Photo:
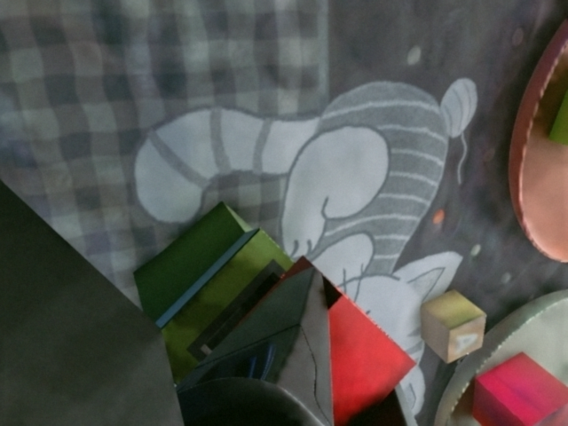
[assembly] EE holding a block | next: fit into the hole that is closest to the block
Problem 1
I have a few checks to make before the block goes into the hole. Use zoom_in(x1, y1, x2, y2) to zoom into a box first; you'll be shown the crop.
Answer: zoom_in(60, 86, 400, 426)
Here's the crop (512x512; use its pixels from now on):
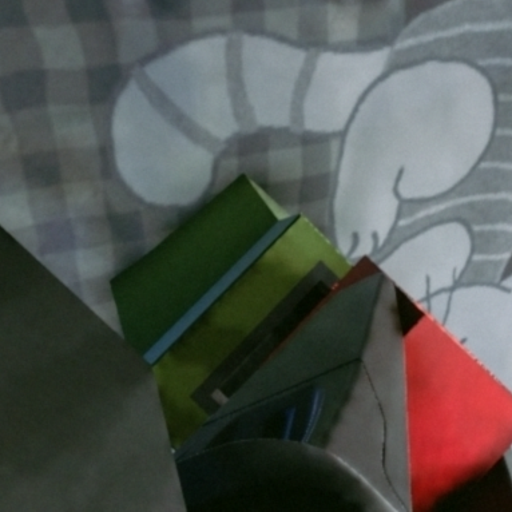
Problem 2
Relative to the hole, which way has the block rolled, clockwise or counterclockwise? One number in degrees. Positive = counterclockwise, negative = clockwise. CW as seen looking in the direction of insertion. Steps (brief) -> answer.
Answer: Across its leading end, its midline runs from (311, 408) to (413, 299)
Matched to the hole, that would run from (308, 406) to (416, 302)
So it's rolled about 4° counterclockwise
Answer: 4
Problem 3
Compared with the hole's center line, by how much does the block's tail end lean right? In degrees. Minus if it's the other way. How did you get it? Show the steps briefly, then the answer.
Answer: Leading end at (362, 353)
20 mm back along its center line: (399, 405)
If it were straight, that would be at (391, 371)
The difference has a component of 8.8 px right
At about 5.57 px/mm, that's 8.8 / 5.57 = 1.6 mm
Its tail end leans asin(1.6 / 20) = 5° that way, so its leading end points left
Answer: 5
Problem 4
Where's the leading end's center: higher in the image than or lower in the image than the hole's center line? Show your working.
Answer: Leading end at (362, 353), hole at (321, 389)
Gap along the axis ≈ 9.6 mm
Pushed straight in, it lands at (351, 347)
Its miss has a component of 41.3 px toward the top of the picture
Scale that way ≈ 4.8 px/mm
Offset = 41.3 / 4.8 = 8.6 mm
Answer: higher
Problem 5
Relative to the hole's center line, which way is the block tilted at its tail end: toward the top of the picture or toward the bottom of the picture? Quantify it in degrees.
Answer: 18° down
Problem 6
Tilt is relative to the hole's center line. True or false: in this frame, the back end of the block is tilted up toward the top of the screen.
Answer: False
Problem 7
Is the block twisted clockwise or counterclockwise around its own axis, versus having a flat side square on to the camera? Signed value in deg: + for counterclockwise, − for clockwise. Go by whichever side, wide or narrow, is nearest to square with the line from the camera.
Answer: 13
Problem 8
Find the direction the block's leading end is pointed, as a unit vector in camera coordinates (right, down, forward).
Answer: [-0.28, -0.23, 0.93]
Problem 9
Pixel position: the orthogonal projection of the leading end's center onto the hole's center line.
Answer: (330, 399)
